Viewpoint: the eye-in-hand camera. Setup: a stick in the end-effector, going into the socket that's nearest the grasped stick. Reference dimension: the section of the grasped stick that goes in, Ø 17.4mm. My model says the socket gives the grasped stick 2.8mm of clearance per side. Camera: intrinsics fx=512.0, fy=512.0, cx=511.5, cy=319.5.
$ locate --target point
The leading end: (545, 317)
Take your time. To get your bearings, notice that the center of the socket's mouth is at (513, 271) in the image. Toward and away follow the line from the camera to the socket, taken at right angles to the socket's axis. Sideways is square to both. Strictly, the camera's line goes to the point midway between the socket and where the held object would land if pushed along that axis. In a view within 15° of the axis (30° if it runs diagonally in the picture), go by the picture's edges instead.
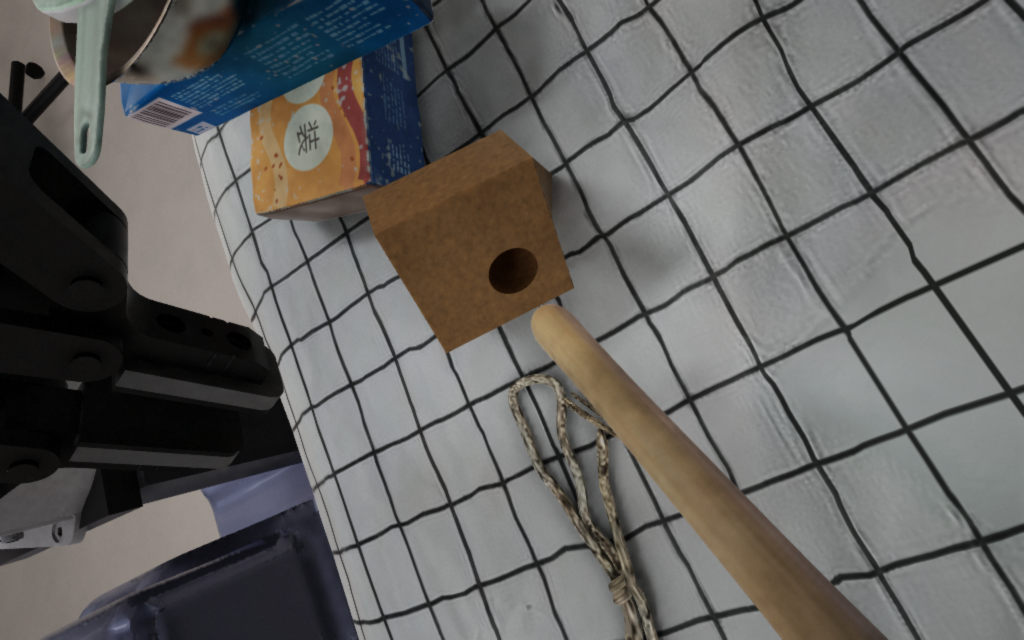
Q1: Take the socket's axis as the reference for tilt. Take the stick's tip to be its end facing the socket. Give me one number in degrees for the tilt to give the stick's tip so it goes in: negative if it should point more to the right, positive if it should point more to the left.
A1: -4.7°
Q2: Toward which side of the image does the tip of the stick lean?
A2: Left
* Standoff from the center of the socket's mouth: 30 mm
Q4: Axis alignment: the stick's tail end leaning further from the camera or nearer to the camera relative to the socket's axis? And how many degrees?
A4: Nearer, 0.6°
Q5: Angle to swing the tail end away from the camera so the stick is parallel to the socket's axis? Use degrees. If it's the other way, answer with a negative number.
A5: 0.6
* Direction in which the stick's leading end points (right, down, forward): [-0.39, -0.50, 0.77]
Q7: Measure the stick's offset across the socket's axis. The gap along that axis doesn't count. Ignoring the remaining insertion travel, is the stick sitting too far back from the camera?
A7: Yes.
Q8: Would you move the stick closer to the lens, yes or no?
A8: Yes
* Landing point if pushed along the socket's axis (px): (519, 280)
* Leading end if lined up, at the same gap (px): (538, 308)
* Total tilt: 4.7°
